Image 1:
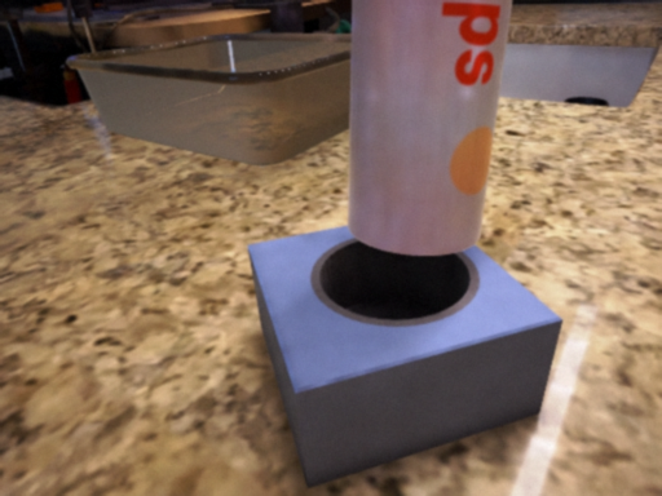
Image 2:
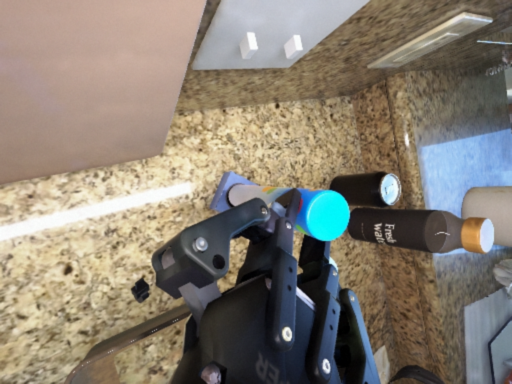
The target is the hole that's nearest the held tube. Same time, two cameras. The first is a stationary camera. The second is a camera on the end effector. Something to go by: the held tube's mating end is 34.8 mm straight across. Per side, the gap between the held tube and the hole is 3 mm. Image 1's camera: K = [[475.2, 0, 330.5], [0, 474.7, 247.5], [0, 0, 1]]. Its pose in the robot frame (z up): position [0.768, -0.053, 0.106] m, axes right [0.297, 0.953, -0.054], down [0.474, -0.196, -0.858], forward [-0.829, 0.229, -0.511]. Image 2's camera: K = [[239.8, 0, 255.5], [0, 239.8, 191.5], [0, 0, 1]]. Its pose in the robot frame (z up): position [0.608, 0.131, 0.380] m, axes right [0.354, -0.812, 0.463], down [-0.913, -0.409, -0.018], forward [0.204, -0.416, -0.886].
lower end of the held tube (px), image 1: [412, 232]
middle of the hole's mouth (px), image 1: [393, 272]
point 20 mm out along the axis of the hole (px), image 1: [394, 207]
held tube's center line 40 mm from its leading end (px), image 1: [427, 71]
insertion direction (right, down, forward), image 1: [0.05, 0.86, 0.51]
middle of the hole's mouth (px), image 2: [239, 197]
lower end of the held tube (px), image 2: [239, 195]
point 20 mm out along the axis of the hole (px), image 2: [244, 197]
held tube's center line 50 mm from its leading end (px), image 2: [249, 197]
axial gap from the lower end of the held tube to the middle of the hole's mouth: 12 mm
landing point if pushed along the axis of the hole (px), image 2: [236, 195]
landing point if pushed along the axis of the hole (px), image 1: [411, 269]
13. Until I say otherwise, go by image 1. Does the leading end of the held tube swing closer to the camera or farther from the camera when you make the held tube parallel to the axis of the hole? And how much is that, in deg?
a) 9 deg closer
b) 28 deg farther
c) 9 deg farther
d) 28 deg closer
c
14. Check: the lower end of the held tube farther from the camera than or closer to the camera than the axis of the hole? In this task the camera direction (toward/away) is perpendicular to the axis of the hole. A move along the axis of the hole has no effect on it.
farther
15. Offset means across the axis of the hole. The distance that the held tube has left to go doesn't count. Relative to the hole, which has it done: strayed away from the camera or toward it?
away
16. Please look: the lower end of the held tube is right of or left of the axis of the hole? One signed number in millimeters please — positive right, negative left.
+5
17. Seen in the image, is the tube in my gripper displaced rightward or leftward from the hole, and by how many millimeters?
Rightward, 5 mm
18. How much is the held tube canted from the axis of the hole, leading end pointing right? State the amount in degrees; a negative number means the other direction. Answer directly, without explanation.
-3
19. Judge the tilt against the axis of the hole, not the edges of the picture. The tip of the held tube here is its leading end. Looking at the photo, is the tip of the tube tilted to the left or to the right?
To the left.
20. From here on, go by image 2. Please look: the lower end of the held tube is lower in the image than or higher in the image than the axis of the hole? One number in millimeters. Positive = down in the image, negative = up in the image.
-2
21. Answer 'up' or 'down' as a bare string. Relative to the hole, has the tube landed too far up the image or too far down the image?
up
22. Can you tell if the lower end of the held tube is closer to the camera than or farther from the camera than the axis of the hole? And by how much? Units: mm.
closer, 5 mm
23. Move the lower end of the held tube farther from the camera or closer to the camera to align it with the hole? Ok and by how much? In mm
farther, 5 mm
